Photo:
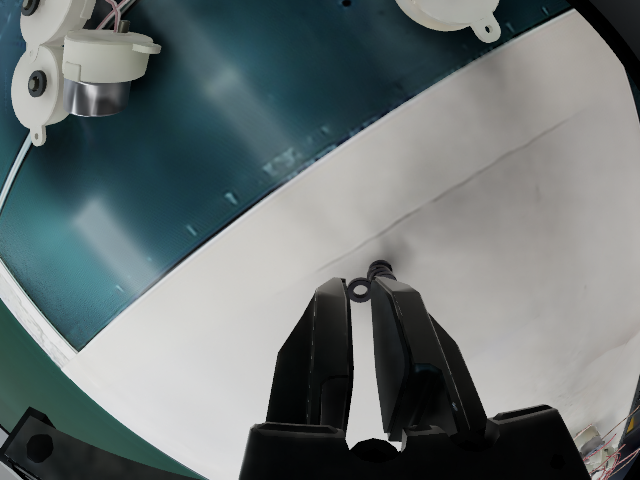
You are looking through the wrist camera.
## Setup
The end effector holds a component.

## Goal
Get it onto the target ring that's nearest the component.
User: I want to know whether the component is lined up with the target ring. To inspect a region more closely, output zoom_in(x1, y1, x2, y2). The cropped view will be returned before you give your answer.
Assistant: zoom_in(310, 220, 430, 340)
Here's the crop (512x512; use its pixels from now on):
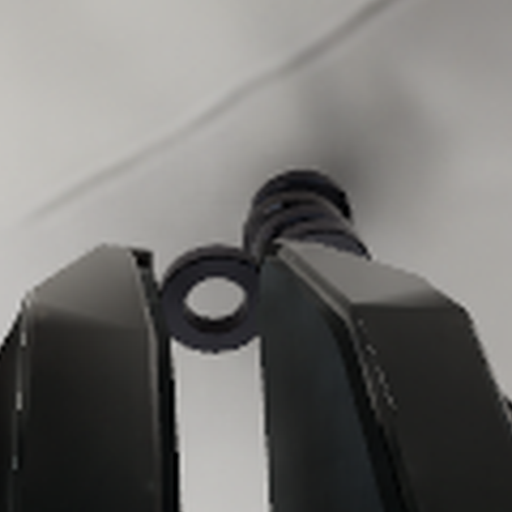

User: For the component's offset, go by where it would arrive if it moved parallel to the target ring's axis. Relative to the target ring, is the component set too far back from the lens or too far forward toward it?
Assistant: Too far forward toward the lens, 4.3 mm.

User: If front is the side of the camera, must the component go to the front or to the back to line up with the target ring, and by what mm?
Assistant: To the back, 4.3 mm.

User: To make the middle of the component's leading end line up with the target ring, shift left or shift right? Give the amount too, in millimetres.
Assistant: right, 8.9 mm

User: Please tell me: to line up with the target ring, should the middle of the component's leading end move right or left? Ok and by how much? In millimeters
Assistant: right, 8.9 mm
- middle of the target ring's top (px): (320,277)
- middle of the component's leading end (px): (214,292)
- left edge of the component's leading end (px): (157,304)
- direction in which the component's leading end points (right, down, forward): [0.04, -0.40, 0.92]

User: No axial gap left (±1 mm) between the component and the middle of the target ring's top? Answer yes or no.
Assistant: no
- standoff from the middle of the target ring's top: 5.4 mm
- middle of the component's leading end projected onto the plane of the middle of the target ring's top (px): (209,258)
